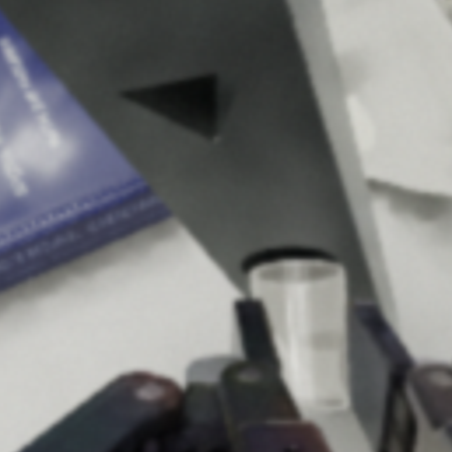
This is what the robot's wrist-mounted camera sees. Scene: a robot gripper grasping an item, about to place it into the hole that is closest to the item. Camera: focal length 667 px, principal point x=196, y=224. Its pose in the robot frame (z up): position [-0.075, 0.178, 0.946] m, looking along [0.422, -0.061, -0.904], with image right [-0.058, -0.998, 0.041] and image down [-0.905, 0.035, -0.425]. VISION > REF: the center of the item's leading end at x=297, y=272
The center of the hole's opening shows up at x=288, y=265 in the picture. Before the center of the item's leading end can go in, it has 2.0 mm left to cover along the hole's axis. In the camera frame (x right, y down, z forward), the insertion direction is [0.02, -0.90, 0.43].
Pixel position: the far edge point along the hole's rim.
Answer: x=289, y=282
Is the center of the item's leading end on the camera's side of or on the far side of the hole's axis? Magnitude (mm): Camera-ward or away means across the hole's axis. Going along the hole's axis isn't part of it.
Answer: Can't tell exactly from this view: probably between 2.0 mm to the camera's side and 9.0 mm to the far side. A closer look or another angle would help.
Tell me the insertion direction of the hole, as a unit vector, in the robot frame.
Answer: [1.00, -0.08, 0.00]
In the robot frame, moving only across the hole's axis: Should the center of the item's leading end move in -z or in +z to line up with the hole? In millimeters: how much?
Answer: Unclear from this view: probably between 5.0 mm -z and 5.0 mm +z. I'd look again from closer, or from another side.
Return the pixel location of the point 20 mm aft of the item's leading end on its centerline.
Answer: x=300, y=349
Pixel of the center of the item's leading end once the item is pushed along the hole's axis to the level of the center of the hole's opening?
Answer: x=296, y=264
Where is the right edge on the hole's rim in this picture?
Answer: x=338, y=264
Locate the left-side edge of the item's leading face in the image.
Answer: x=250, y=273
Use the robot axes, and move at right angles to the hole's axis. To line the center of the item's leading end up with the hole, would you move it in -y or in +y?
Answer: +y
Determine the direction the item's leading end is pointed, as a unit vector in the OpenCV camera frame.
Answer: [0.01, -0.94, 0.33]
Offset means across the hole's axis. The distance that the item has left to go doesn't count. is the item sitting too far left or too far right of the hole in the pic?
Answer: too far right
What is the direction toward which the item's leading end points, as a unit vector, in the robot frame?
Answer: [0.99, -0.06, 0.10]
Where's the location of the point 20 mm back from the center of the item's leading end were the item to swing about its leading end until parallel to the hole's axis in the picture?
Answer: x=300, y=347
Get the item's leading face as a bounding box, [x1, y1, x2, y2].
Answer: [251, 259, 344, 283]
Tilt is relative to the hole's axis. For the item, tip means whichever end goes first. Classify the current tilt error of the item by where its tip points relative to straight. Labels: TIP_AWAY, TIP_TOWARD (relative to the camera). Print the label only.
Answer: TIP_TOWARD
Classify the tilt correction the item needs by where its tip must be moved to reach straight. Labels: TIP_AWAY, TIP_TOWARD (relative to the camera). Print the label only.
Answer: TIP_AWAY
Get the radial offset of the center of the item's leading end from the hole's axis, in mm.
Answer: 2.1
